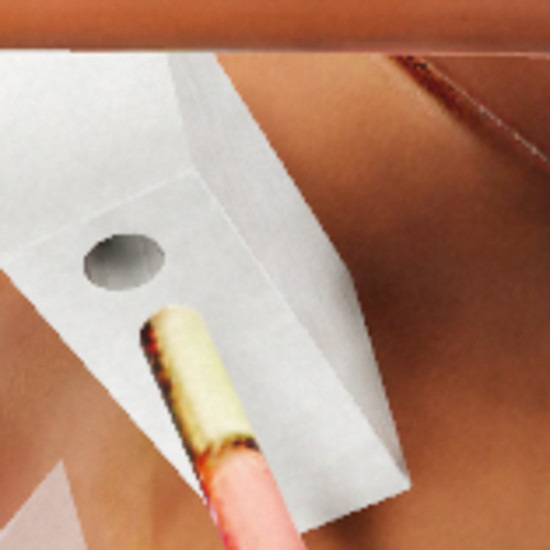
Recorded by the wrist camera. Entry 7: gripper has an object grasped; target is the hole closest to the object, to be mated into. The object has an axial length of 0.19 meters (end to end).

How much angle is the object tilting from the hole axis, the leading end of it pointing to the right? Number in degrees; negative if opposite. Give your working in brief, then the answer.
Leading end at (166, 320)
20 mm back along its center line: (230, 467)
If it were straight, that would be at (201, 474)
The difference has a component of 29.9 px to the right
At about 10.11 px/mm, that's 29.9 / 10.11 = 3.0 mm
Its rear end leans asin(3.0 / 20) = 9° that way, so its leading end points to the left
=> -9
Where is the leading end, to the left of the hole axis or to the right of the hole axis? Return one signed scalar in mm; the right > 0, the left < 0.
3.1
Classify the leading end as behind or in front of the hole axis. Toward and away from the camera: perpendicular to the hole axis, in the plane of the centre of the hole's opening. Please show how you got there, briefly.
Leading end at (166, 320), hole at (123, 262)
Gap along the axis ≈ 20.3 mm
Pushed straight in, it lands at (134, 179)
Its miss has a component of 79.5 px toward the viewer
Scale that way ≈ 6.24 px/mm
Offset = 79.5 / 6.24 = 12.7 mm
=> In front
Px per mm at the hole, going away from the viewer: 5.9
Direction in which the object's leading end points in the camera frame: [-0.35, -0.80, 0.48]
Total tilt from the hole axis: 8°
